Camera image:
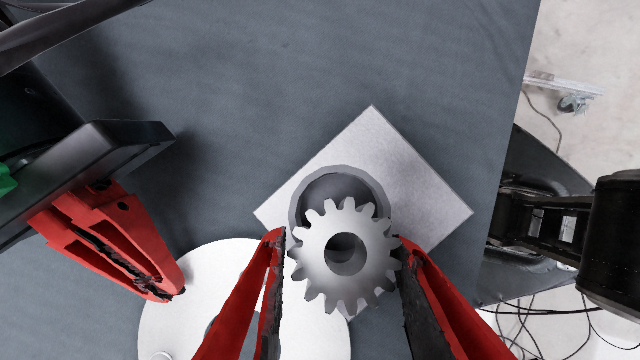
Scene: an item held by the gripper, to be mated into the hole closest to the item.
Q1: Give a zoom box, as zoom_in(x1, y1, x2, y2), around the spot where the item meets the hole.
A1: zoom_in(240, 110, 490, 360)
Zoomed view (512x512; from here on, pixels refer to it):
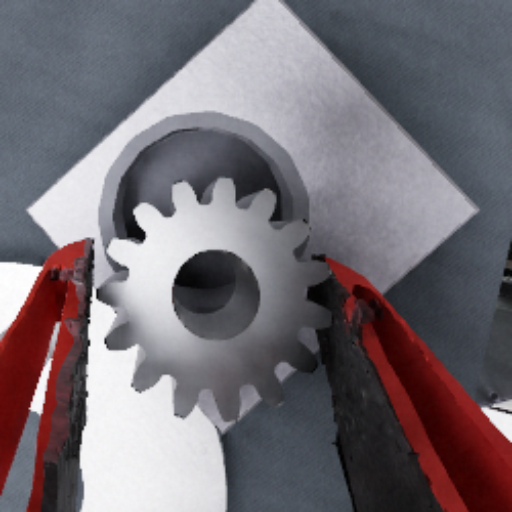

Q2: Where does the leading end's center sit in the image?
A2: [202, 279]

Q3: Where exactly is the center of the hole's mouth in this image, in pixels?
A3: [202, 216]

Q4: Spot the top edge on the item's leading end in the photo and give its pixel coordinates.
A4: [201, 187]

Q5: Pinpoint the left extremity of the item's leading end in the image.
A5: [110, 278]

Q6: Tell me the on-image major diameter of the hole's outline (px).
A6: 181

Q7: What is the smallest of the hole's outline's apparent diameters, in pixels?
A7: 179

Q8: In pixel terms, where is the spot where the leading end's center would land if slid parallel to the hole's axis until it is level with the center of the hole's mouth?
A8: [202, 271]

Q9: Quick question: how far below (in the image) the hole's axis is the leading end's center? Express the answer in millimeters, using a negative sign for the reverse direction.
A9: 13

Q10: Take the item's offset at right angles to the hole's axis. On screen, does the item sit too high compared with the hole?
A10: No

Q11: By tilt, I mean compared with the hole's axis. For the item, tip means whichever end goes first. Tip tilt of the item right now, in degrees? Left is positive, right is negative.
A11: +4°

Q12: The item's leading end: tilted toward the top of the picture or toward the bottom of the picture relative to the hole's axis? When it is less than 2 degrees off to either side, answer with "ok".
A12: down

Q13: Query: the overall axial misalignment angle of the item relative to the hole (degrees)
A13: 10
